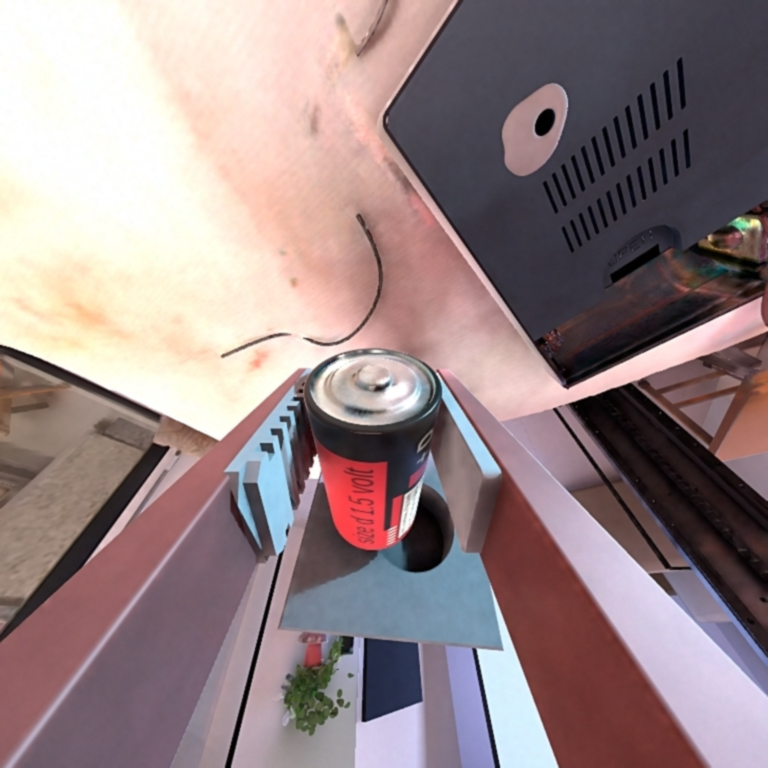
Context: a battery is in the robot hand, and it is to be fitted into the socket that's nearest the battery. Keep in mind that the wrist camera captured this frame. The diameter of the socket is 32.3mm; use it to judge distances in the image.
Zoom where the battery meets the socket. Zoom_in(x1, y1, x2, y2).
zoom_in(270, 310, 550, 590)
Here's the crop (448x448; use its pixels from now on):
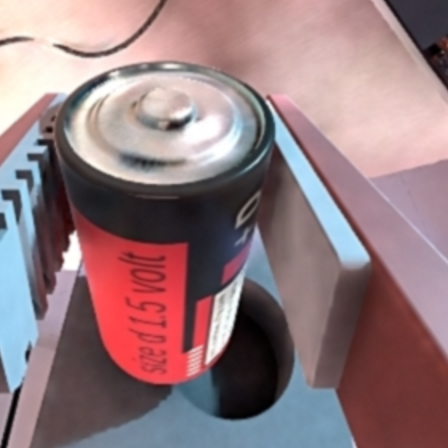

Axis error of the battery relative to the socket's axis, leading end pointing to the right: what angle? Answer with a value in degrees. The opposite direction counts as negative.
0

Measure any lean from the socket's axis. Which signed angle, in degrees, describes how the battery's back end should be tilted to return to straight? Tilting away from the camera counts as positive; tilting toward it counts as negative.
-6°

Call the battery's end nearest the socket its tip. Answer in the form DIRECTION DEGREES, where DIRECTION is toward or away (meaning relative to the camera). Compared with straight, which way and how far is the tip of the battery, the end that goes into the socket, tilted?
toward 6

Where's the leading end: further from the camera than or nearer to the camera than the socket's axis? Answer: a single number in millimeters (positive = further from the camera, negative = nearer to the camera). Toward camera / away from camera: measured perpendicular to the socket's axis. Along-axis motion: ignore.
1

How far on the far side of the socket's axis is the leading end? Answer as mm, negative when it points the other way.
1
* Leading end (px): (166, 307)
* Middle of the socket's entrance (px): (227, 337)
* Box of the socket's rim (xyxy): [162, 273, 294, 419]
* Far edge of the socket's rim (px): (230, 273)
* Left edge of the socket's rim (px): (163, 327)
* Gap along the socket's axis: 9 mm
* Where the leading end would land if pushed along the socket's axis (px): (167, 322)
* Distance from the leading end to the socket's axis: 15 mm
